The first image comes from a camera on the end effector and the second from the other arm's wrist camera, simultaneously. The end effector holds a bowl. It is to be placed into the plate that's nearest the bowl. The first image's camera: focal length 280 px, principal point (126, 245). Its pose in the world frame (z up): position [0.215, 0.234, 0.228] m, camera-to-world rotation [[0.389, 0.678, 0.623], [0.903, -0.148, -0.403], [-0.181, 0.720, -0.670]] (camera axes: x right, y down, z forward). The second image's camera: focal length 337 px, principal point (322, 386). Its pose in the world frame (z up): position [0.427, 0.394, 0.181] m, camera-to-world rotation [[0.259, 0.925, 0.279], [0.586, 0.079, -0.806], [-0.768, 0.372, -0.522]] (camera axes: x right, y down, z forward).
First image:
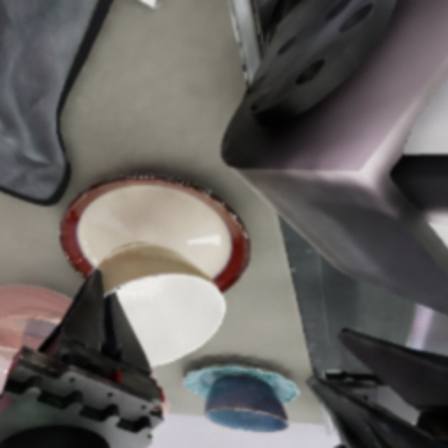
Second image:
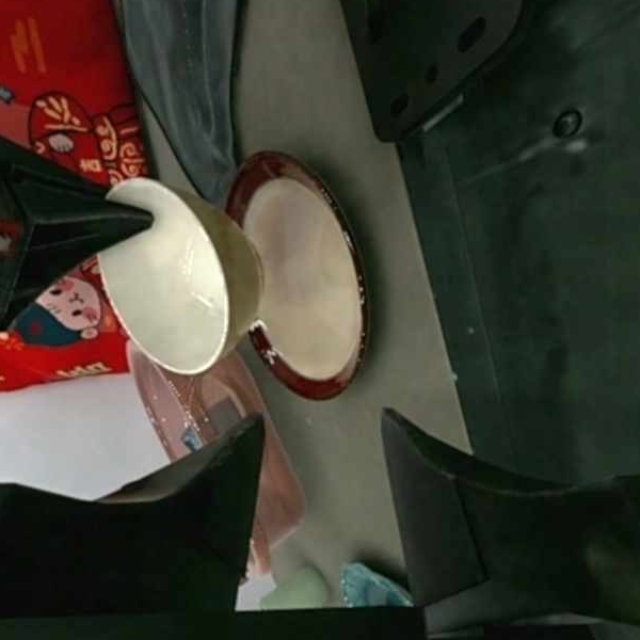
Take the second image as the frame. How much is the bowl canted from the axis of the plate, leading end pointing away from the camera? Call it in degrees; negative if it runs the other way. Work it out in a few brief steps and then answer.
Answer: If it were straight, the bowl would be seen about 67° from end-on
It's seen about 44° from end-on
Its tail end leans 67 - 44 = 23° nearer to the camera, so its leading end points further from the camera
=> +23
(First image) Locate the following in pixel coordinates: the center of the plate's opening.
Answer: (149, 257)
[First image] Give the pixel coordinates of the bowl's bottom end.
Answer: (135, 270)
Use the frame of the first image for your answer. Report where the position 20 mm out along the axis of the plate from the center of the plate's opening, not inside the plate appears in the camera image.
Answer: (147, 271)
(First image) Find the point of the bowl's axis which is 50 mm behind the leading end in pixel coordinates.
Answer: (147, 313)
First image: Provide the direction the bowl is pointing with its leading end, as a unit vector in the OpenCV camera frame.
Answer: [-0.18, -0.63, 0.76]
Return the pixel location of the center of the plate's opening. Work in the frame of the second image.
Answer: (279, 293)
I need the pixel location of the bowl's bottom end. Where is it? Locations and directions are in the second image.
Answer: (229, 273)
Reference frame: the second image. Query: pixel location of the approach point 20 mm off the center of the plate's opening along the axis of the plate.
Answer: (259, 299)
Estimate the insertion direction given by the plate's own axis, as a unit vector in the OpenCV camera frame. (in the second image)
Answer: [0.77, -0.37, 0.52]
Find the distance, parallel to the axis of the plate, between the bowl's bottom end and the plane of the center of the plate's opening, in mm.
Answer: 38.7 mm
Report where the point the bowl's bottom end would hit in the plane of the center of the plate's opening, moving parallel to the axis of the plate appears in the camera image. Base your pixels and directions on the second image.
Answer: (270, 264)
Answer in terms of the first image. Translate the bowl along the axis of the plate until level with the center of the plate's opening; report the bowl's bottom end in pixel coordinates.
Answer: (141, 241)
